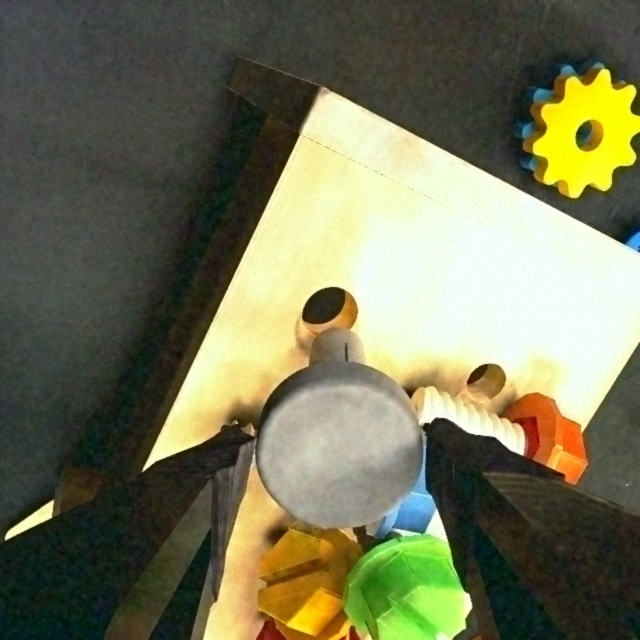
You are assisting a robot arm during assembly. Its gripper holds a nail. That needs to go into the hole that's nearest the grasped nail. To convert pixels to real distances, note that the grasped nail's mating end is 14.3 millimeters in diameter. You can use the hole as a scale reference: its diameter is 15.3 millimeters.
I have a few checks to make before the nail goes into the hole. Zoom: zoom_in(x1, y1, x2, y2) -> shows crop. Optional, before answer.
zoom_in(260, 280, 480, 500)
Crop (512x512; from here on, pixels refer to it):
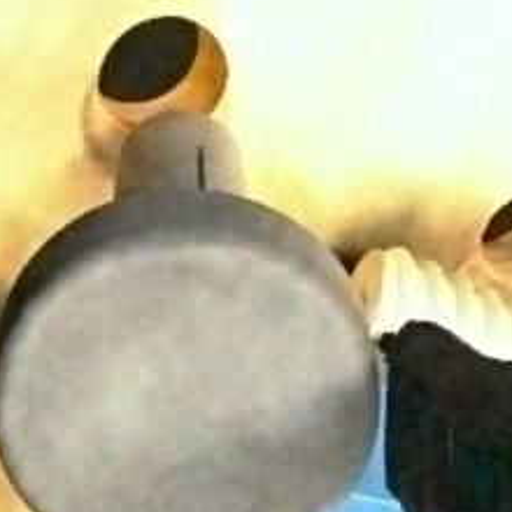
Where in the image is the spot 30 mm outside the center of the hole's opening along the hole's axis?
(242, 189)
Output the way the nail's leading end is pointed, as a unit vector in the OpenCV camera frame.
[0.02, -0.33, 0.94]
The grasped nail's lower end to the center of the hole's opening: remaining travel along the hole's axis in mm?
10 mm
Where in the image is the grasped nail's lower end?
(180, 167)
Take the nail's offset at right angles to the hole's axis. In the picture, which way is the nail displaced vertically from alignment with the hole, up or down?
Down
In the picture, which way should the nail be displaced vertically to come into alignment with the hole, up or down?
Up
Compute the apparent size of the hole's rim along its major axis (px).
134
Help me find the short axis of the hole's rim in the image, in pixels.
119
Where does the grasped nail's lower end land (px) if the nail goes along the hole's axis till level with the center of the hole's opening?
(157, 133)
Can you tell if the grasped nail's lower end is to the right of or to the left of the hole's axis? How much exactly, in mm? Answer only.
1 mm left
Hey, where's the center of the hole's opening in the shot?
(163, 79)
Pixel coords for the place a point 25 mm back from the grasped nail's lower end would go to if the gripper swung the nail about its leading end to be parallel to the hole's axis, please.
(249, 271)
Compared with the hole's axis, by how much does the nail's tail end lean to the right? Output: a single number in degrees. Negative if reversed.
-15.4
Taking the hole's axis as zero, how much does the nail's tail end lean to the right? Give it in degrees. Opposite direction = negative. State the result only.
-15.4
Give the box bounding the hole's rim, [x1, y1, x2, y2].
[98, 16, 227, 141]
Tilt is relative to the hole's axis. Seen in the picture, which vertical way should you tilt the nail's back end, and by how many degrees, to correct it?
Down, 3.2°
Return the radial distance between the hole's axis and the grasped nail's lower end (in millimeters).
7
